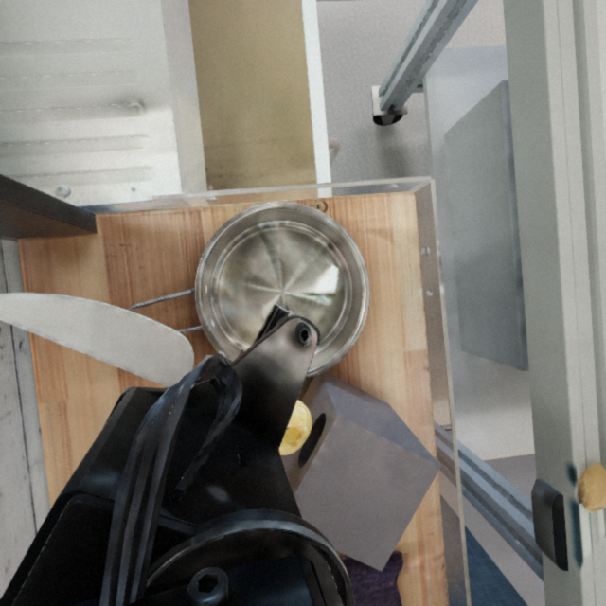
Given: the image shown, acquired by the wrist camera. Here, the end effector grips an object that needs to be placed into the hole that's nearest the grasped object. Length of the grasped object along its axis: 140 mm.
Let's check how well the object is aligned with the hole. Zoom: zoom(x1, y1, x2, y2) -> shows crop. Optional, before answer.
zoom(110, 290, 370, 550)
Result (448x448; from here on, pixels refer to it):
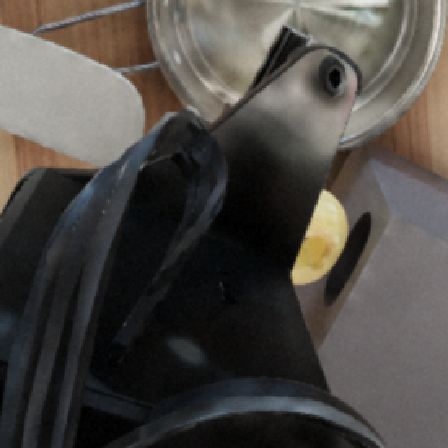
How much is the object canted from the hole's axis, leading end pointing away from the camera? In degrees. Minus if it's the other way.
7
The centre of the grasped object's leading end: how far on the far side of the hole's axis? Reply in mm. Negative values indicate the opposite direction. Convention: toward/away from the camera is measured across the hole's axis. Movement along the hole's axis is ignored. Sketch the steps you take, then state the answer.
Leading end at [339, 251], hole at [347, 258]
Gap along the axis ≈ 3.0 mm
Pushed straight in, it lands at [348, 256]
Its miss has a component of 0.4 px towards the camera
Scale that way ≈ 1.04 px/mm
Offset = 0.4 / 1.04 = 0.4 mm
Final answer: -0.4
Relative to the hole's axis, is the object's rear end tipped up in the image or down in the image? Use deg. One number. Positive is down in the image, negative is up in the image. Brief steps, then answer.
Leading end at [339, 251]
50 mm back along its center line: [172, 172]
If it were straight, that would be at [172, 170]
The difference has a component of 1.9 px down in the image
At about 4.08 px/mm, that's 1.9 / 4.08 = 0.5 mm
Its rear end leans asin(0.5 / 50) = 1° that way, so its leading end points up in the image
Final answer: 1
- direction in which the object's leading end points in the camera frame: [0.85, 0.49, 0.21]
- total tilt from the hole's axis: 7°
